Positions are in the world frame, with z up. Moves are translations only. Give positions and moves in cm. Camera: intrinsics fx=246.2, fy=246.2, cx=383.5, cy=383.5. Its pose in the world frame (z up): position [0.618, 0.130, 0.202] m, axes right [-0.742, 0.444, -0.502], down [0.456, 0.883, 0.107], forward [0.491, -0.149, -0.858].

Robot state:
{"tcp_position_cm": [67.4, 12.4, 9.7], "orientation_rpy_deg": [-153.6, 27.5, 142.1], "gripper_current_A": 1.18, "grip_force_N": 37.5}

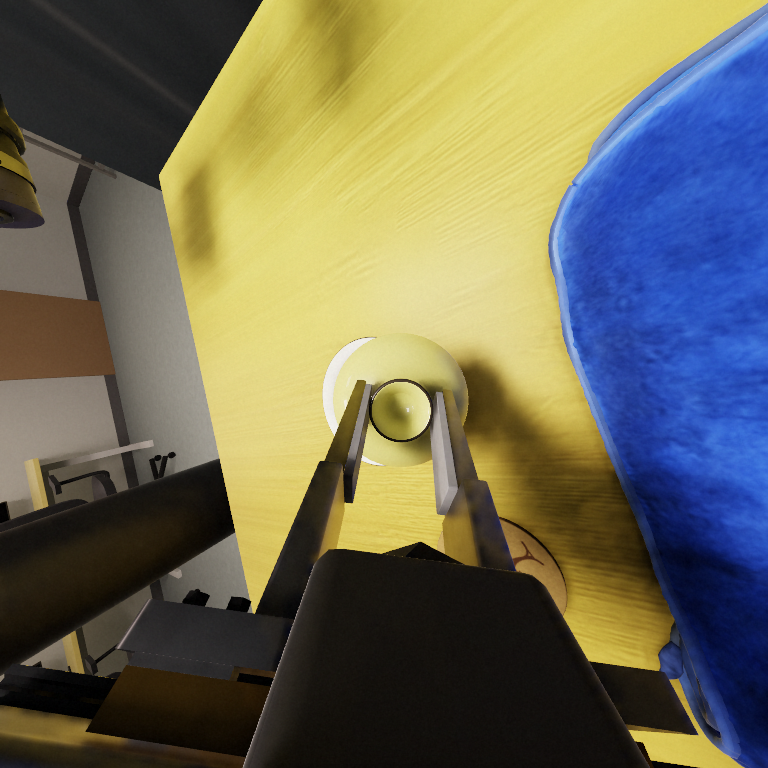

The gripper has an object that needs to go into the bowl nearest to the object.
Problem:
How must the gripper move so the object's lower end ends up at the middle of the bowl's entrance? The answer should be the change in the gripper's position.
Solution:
[3.1, -1.0, -1.9]

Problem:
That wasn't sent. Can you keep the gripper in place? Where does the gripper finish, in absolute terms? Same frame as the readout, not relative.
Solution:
[67.4, 12.4, 9.7]
